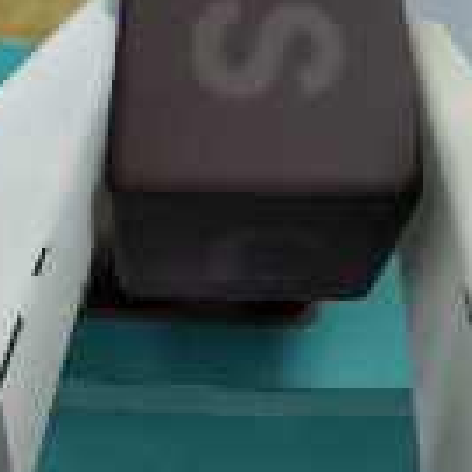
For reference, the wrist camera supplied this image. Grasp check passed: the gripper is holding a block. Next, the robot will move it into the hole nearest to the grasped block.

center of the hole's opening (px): x=193, y=202
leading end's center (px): x=245, y=191
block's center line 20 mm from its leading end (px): x=258, y=113
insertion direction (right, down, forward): [-0.04, 0.51, 0.86]
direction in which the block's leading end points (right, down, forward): [-0.05, 0.56, 0.83]
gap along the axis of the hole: 11.6 mm
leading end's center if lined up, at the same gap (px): x=194, y=169
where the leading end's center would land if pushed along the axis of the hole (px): x=241, y=222
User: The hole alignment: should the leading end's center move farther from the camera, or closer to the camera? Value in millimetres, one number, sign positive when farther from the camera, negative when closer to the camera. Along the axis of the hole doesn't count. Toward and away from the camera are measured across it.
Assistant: 2.7
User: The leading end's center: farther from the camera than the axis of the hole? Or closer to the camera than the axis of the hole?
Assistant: closer
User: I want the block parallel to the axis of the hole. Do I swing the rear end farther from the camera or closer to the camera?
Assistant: closer
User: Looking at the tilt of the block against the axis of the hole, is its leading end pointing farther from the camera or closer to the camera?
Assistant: closer
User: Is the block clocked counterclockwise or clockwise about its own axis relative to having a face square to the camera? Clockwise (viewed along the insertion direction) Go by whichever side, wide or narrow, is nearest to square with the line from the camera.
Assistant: counterclockwise
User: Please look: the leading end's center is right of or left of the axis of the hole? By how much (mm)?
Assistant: 7.1 mm right
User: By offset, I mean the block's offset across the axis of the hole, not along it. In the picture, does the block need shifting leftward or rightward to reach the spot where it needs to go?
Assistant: It needs shifting leftward.
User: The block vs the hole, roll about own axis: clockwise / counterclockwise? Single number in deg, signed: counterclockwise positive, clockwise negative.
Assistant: 1
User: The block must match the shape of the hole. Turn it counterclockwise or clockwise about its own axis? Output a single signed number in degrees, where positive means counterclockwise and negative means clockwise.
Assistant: -1
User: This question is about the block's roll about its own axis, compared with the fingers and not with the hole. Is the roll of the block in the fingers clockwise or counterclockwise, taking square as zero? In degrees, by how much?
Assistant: 5 degrees counterclockwise
